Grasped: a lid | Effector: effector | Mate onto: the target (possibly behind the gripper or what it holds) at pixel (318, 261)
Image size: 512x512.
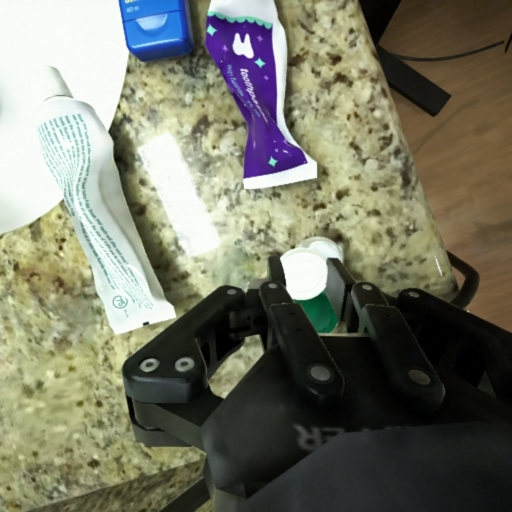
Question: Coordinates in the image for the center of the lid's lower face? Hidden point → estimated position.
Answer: [301, 271]
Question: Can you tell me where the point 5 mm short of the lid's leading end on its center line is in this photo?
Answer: [302, 275]
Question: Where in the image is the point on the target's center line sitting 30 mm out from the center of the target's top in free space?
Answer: [325, 272]
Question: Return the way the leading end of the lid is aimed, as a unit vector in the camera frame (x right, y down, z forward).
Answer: [0.00, -0.36, 0.93]
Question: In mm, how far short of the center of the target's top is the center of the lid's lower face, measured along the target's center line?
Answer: Hard to tell when looking along the axis: probably 0 to 19 mm. A side view would settle it.
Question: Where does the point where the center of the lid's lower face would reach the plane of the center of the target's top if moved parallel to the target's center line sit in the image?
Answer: [300, 268]
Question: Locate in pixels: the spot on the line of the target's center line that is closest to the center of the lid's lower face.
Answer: [320, 264]
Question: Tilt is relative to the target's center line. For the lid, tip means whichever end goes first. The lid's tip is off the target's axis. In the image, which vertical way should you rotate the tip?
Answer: Down
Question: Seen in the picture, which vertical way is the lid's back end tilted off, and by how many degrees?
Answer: Down, 11°
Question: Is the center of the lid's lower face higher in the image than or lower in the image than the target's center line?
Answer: lower
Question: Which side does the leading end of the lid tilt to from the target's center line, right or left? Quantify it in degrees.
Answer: left, 6°
